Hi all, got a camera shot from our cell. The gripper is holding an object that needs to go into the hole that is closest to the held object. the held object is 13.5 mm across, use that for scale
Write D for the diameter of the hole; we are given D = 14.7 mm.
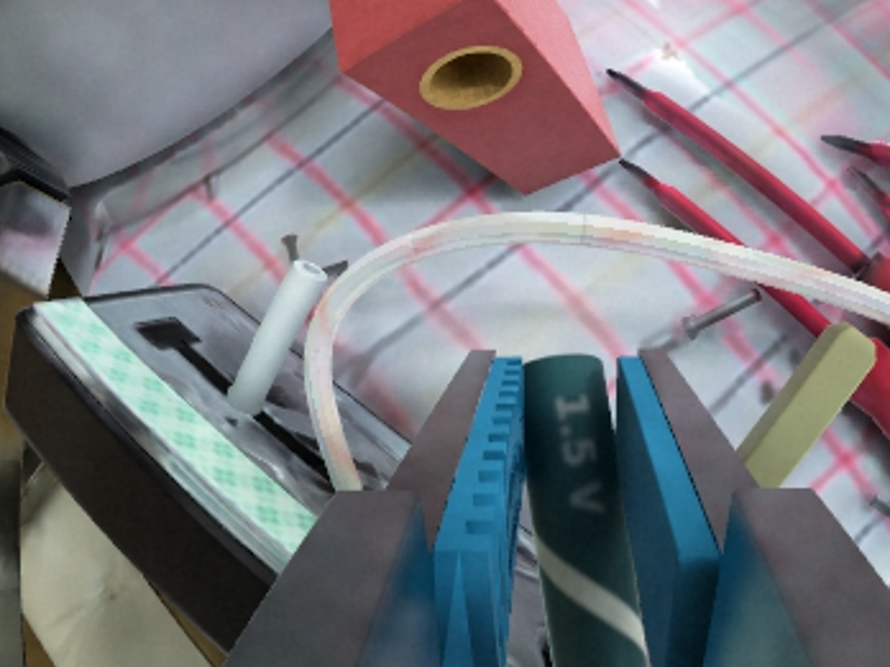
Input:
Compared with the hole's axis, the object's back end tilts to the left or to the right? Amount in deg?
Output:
Left, 7 deg

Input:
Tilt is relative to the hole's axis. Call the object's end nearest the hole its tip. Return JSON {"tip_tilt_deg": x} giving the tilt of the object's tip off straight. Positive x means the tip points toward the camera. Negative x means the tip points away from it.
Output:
{"tip_tilt_deg": -5}

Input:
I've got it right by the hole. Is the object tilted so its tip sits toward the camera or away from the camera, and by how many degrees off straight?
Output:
Tip away from the camera, 5°

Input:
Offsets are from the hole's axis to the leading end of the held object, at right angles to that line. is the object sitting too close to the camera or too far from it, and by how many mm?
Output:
too close to the camera, 2 mm
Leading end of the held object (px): [556, 365]
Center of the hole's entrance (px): [471, 79]
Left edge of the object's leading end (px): [510, 373]
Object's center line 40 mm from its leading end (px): [596, 639]
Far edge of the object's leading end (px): [558, 376]
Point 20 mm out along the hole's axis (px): [497, 169]
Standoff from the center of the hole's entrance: 55 mm
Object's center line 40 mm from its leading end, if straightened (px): [628, 627]
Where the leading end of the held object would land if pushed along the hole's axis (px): [471, 73]
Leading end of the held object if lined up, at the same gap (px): [554, 368]
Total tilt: 9 deg
